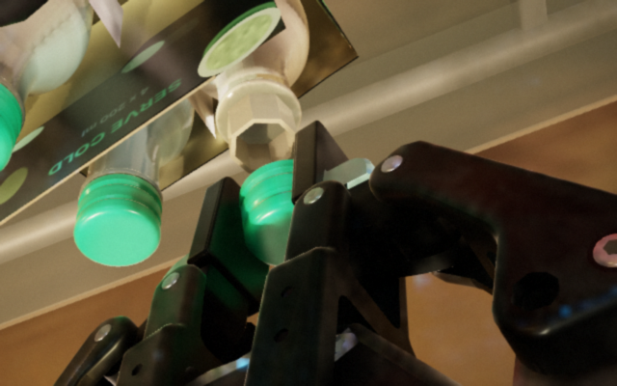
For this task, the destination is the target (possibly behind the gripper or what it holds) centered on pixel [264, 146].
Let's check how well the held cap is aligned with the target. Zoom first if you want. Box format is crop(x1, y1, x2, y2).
crop(160, 80, 330, 250)
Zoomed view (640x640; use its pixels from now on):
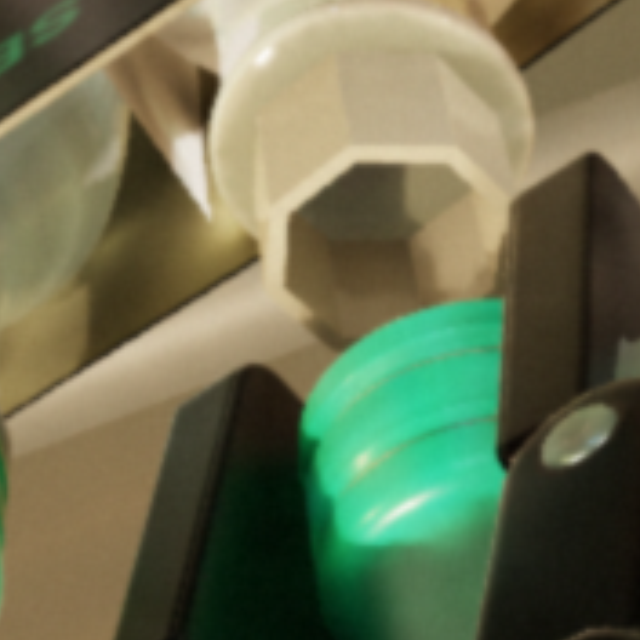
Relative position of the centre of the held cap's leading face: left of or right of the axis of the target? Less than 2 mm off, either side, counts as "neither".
right
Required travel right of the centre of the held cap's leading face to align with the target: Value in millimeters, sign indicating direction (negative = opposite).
-3.1
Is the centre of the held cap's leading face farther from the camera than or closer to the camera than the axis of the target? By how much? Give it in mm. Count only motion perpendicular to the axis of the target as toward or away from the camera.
6.5 mm farther
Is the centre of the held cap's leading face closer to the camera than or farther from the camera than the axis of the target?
farther
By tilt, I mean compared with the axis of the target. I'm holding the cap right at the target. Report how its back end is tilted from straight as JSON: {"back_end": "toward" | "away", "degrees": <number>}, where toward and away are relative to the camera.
{"back_end": "away", "degrees": 5}
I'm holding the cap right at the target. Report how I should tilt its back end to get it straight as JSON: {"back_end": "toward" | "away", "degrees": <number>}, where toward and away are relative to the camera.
{"back_end": "toward", "degrees": 5}
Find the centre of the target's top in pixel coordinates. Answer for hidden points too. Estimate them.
(393, 251)
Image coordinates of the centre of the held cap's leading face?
(471, 426)
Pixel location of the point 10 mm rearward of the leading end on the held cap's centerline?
(492, 526)
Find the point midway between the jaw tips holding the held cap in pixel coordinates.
(471, 386)
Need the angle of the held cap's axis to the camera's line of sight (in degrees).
46
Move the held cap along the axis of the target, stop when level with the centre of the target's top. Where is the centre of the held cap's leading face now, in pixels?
(447, 310)
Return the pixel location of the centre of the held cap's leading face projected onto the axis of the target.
(415, 366)
